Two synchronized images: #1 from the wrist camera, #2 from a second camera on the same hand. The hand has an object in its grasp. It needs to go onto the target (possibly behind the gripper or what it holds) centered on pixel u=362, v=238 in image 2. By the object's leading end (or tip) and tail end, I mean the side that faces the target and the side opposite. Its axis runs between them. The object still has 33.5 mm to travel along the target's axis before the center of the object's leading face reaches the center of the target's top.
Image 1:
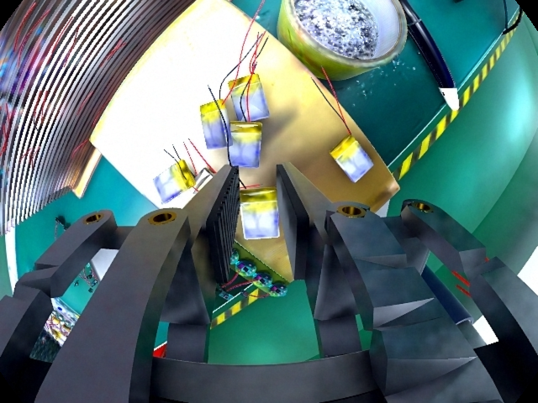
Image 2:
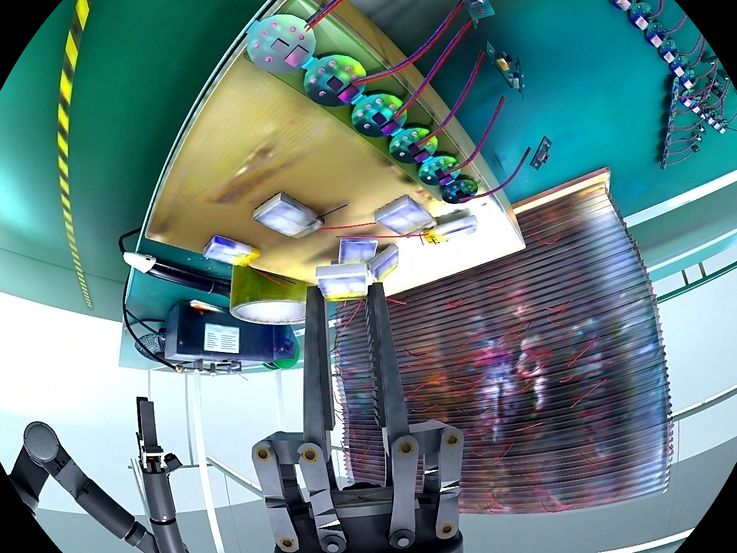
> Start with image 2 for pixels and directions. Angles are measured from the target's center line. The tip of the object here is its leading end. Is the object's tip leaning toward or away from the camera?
It's leaning away from the camera.

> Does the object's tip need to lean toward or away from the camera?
It needs to lean toward the camera.

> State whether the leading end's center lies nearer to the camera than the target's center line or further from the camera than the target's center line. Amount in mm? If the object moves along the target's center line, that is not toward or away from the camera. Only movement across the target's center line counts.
nearer, 1 mm
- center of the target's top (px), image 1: (240, 156)
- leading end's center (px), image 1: (235, 168)
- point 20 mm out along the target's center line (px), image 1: (236, 162)
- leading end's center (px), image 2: (368, 295)
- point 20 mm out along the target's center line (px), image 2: (366, 271)
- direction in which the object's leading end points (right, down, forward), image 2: [-0.09, -0.91, 0.41]
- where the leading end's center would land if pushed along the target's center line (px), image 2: (362, 237)
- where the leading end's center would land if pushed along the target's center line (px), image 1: (240, 157)

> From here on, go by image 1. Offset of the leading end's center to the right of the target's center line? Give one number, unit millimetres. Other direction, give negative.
0
